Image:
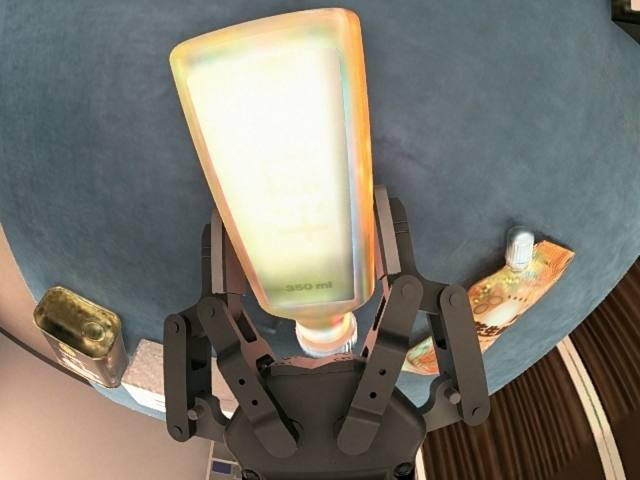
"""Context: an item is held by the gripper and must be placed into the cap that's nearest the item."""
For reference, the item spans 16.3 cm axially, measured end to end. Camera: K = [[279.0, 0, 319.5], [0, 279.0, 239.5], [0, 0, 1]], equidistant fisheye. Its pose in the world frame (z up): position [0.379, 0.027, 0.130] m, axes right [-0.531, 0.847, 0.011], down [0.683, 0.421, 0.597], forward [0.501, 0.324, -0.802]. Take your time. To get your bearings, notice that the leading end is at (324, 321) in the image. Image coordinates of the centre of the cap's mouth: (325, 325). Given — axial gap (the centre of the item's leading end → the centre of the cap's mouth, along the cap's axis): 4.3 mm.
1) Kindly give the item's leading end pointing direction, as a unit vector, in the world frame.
[0.77, 0.64, -0.05]
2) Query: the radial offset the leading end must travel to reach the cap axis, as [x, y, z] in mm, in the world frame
[-0.3, 0.3, 0.0]
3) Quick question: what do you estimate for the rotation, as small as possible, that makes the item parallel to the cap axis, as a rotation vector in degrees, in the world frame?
[2, -2, 0]
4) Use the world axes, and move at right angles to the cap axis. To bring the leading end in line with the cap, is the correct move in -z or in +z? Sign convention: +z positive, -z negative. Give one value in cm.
0.00
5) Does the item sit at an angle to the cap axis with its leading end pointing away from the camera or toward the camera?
away
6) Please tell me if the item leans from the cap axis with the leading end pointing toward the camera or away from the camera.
away
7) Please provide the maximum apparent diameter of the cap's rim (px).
57
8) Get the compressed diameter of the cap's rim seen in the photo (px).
44
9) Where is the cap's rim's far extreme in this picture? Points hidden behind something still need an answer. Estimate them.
(321, 304)
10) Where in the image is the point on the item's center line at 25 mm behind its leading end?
(318, 298)
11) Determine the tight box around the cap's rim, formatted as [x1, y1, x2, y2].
[298, 304, 353, 348]
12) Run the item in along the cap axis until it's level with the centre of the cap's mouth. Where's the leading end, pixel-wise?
(324, 325)
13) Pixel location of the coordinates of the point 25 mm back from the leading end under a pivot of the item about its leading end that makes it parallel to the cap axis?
(318, 296)
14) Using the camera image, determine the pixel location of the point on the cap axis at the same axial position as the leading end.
(324, 321)
